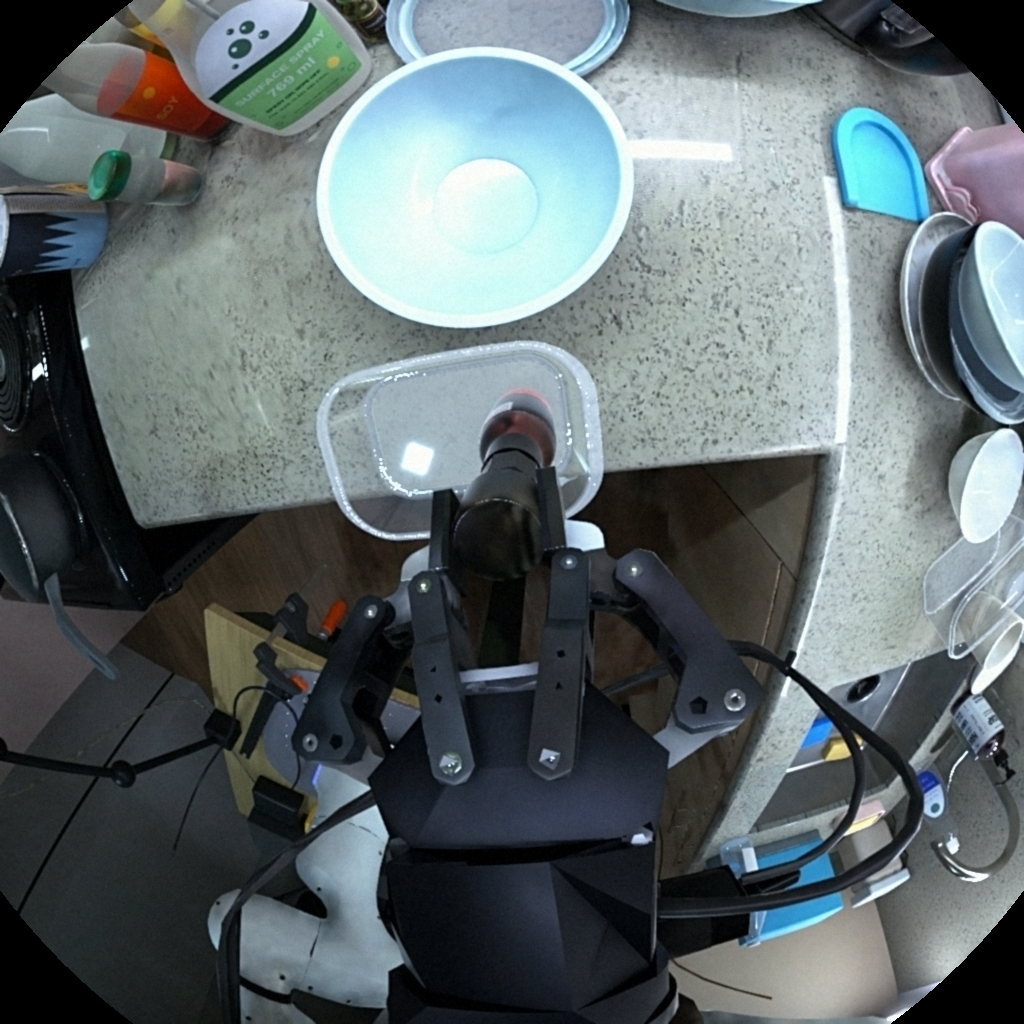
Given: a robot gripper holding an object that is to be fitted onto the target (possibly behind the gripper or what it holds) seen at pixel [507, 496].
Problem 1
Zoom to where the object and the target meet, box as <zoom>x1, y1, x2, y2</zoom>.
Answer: <zoom>440, 430, 580, 570</zoom>
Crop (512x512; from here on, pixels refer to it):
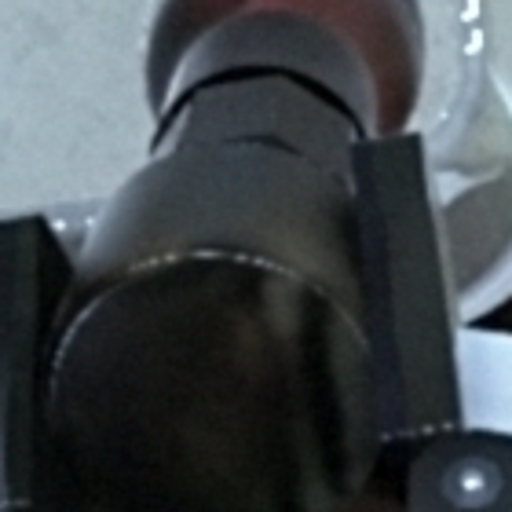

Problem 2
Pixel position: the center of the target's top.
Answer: [246, 244]

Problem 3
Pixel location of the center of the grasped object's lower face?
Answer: [235, 288]

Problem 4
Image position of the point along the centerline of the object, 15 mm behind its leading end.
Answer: [224, 357]

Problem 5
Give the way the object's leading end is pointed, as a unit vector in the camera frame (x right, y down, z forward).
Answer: [0.06, -0.46, 0.89]

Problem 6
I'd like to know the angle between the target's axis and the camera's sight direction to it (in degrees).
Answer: 24

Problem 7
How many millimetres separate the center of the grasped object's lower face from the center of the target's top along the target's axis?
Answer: 19.2 mm

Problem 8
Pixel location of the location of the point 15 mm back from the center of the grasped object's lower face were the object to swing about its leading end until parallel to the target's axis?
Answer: [222, 353]

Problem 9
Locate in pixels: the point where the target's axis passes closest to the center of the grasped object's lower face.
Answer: [232, 316]

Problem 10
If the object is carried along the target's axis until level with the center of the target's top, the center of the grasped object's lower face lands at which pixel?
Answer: [250, 219]

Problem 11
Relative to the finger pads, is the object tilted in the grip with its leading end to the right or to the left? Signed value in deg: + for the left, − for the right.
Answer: -1

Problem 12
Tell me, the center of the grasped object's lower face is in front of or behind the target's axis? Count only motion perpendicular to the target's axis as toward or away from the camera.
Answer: In front

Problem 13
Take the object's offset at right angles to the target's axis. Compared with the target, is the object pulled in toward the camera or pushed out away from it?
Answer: Pulled in

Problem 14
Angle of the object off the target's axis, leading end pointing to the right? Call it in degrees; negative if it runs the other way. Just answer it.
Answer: -1
